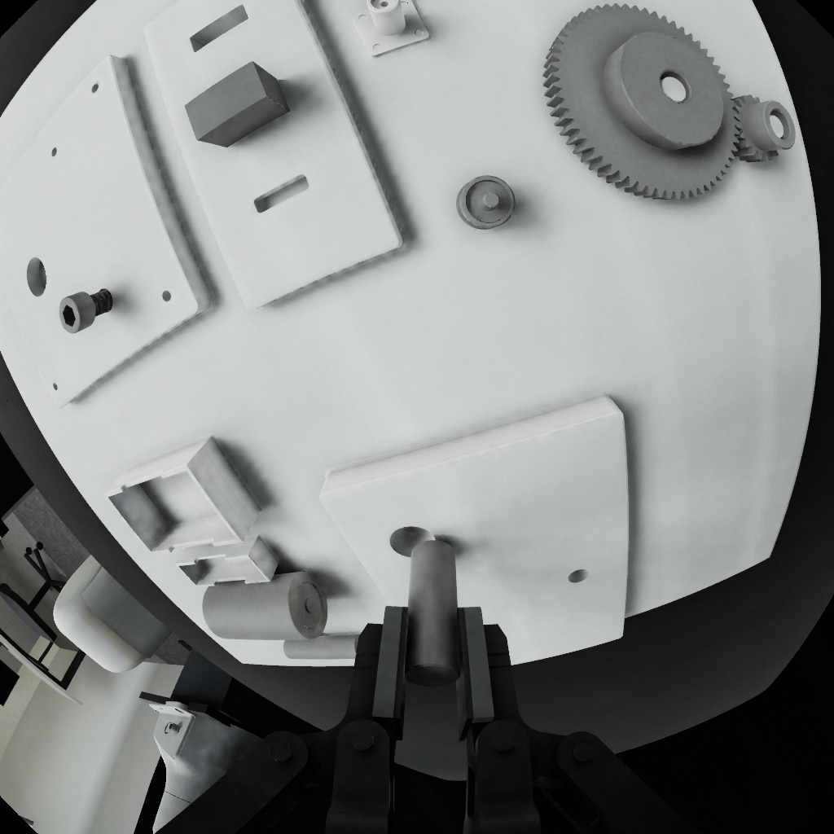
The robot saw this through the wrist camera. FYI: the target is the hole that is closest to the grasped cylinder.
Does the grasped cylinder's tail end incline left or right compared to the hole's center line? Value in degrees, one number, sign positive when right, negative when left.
+1
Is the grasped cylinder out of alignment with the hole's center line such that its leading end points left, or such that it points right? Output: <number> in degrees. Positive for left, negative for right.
+1
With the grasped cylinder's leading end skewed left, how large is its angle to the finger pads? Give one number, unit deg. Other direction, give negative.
-1
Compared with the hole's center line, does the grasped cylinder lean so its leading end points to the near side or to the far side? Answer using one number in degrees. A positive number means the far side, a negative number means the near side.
+1
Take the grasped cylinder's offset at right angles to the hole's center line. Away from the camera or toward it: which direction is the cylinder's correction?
Toward the camera.
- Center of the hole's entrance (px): (412,542)
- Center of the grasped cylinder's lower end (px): (433,554)
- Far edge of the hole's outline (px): (412,557)
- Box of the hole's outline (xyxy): [389, 526, 435, 557]
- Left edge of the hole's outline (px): (389,541)
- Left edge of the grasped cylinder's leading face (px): (411,553)
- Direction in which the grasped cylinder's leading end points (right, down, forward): [0.04, -0.46, 0.89]
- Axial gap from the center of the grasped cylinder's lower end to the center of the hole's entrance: 4 mm
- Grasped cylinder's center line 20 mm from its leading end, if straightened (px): (431,598)
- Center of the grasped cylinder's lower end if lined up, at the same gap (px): (411,550)
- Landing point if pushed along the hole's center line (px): (433,546)
